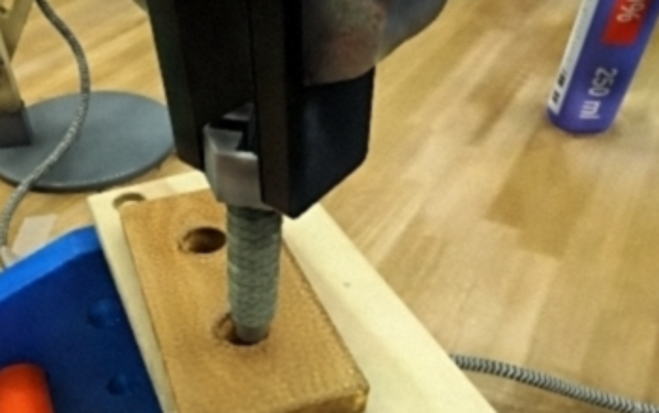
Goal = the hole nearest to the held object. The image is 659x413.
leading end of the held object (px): x=251, y=331
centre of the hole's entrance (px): x=244, y=326
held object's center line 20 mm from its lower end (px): x=253, y=266
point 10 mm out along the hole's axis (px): x=242, y=295
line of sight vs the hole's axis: 45.0°
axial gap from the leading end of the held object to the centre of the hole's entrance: 3 mm
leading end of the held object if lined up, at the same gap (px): x=243, y=318
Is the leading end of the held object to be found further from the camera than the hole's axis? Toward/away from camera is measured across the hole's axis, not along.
no
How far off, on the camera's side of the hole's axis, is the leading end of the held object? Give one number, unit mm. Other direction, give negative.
4
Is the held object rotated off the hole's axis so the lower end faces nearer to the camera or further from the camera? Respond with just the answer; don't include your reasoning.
further
